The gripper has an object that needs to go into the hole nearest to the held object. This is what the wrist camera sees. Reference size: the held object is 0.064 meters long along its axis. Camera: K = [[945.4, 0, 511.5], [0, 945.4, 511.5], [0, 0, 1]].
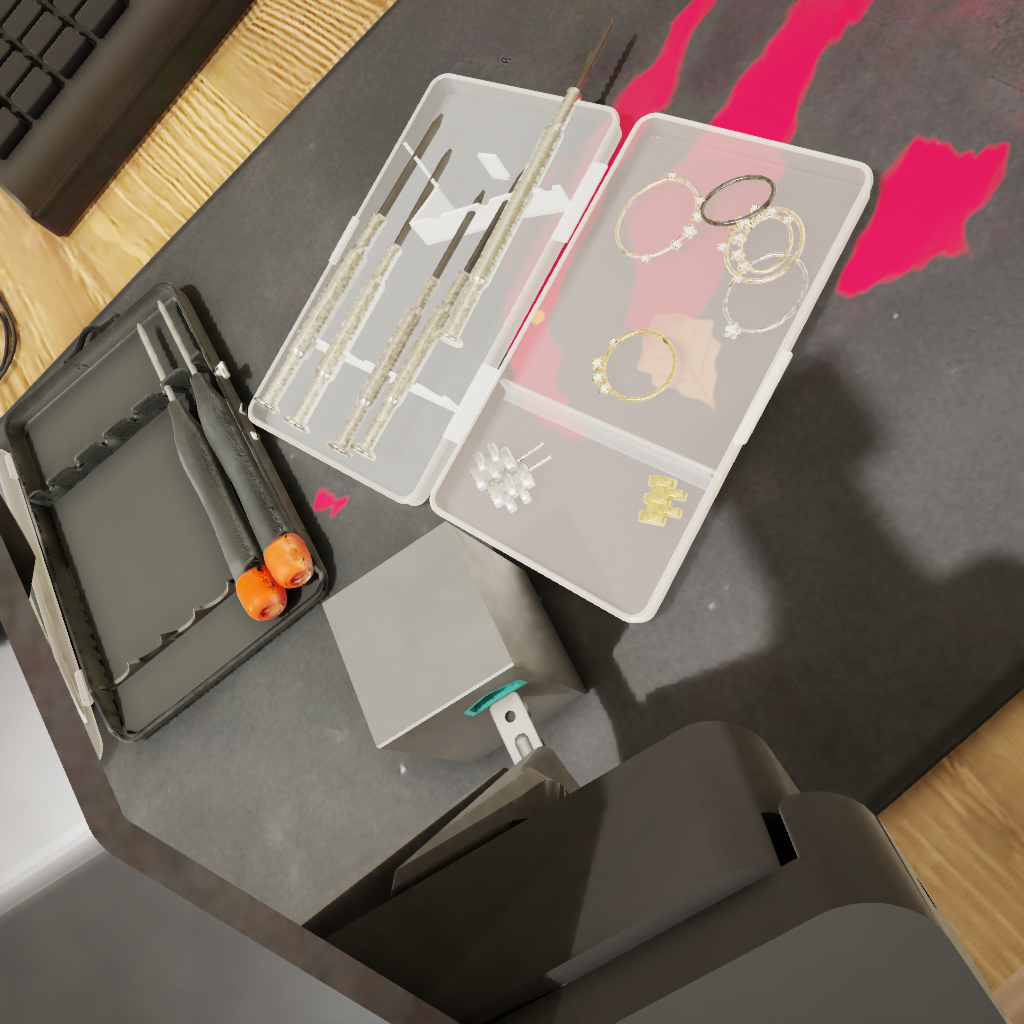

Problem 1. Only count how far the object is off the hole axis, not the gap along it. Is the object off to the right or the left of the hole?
It's off to the right.
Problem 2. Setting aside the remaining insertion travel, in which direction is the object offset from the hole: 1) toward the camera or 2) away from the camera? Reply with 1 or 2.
1
